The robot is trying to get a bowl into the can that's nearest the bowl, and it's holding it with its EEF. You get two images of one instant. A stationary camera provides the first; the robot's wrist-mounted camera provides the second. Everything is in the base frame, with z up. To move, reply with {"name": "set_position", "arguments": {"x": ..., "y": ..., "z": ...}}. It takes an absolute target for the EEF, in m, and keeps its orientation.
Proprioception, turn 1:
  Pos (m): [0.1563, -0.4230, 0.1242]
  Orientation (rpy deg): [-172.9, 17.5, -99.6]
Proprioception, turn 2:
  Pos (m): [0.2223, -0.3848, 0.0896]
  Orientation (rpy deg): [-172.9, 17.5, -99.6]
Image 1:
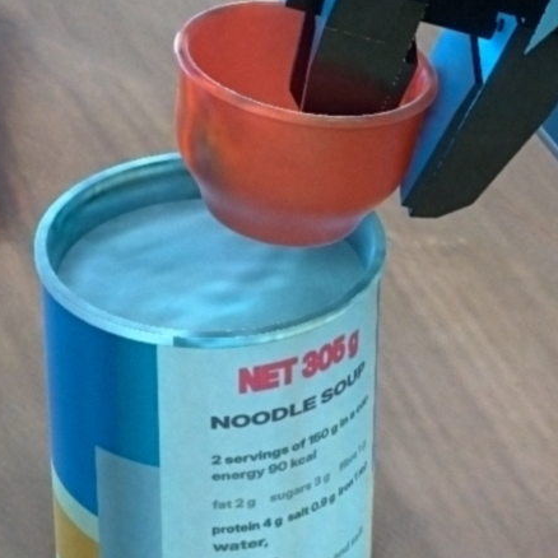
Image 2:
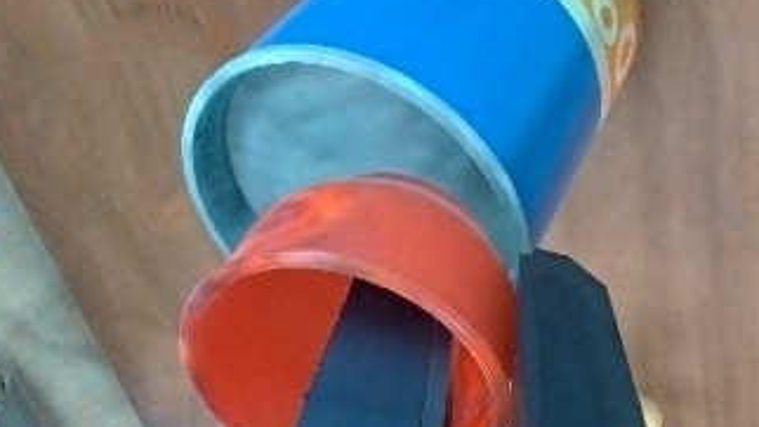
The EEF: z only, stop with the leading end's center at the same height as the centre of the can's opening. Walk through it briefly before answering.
Now at [0.2223, -0.3848, 0.0896]
Move by [0.0000, 0.0000, -0.0032]
x: 0.2223 + 0.0000 = 0.2223
y: -0.3848 + 0.0000 = -0.3848
z: 0.0896 - 0.0032 = 0.0864
Final answer: {"name": "set_position", "arguments": {"x": 0.2223, "y": -0.3848, "z": 0.0864}}
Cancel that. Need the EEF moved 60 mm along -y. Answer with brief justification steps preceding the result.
Now at [0.2223, -0.3848, 0.0896]
Move by [0.0000, -0.0600, 0.0000]
x: 0.2223 + 0.0000 = 0.2223
y: -0.3848 - 0.0600 = -0.4448
z: 0.0896 + 0.0000 = 0.0896
Final answer: {"name": "set_position", "arguments": {"x": 0.2223, "y": -0.4448, "z": 0.0896}}
